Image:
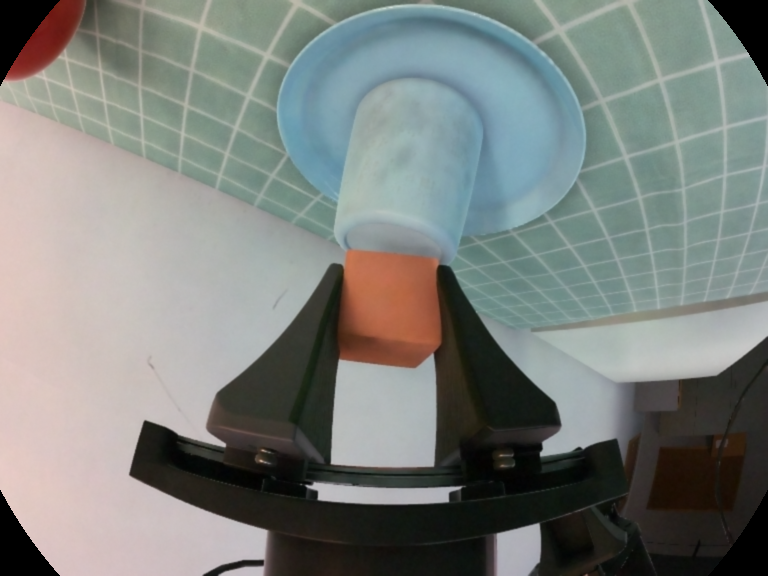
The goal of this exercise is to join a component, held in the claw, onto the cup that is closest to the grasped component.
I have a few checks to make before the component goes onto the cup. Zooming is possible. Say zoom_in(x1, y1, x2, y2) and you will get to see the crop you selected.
zoom_in(270, 130, 550, 410)
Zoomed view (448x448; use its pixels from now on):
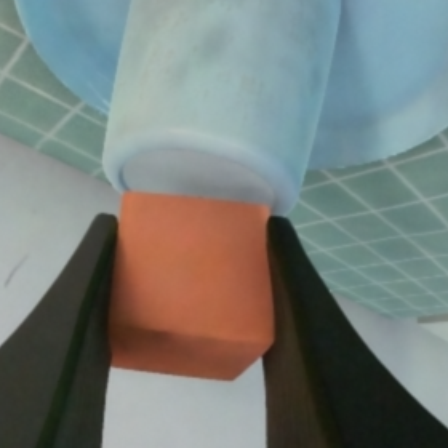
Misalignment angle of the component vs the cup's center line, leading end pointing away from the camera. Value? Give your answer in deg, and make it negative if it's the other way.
10
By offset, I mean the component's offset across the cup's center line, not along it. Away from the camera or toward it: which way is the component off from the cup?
toward
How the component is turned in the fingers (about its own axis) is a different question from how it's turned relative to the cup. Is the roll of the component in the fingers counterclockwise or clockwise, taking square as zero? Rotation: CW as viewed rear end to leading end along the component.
Clockwise
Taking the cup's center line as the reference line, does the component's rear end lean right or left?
Right
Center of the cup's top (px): x=197, y=190
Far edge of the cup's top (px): x=190, y=225
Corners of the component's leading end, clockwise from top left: x=122, y=188, x=271, y=206, x=236, y=270, x=118, y=258
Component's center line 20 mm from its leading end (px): x=184, y=305
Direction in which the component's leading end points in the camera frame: [0.04, -0.88, 0.47]
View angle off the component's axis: 60°
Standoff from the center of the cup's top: 0.015 m
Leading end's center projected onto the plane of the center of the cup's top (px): x=198, y=183
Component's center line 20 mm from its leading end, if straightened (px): x=171, y=308
